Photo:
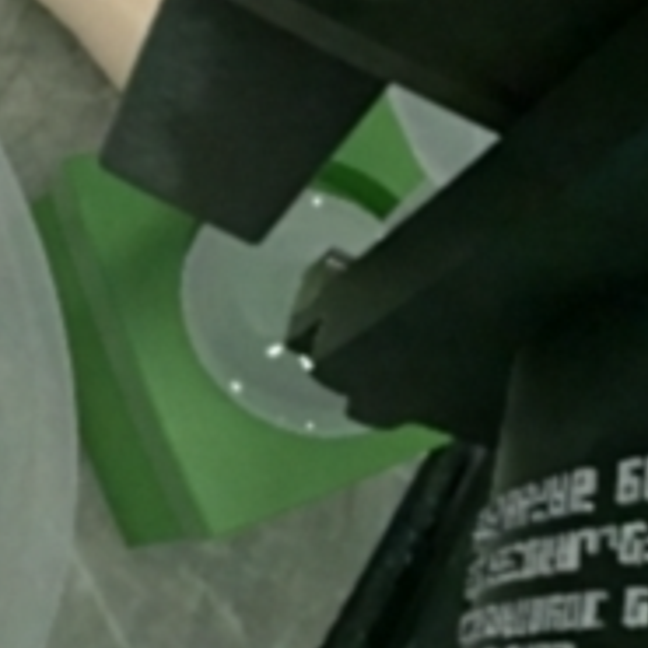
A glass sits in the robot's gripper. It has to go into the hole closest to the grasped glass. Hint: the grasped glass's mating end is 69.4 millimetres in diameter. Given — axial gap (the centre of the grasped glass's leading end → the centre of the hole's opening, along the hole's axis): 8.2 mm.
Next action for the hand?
Tilt the glass's back end 8° toward the bottom of the picture, pivoting on its leading end. Move the glass 3.6 mm to the right and 12.1 mm toward the top of the picture. Then slide it straight in.
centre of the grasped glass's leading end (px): [310, 311]
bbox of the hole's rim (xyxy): [186, 155, 441, 407]
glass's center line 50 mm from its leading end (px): [390, 237]
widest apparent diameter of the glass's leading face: 269 px
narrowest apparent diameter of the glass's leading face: 223 px
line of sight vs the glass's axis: 30°
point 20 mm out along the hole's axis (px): [343, 260]
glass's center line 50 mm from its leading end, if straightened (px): [384, 266]
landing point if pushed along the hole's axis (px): [300, 317]
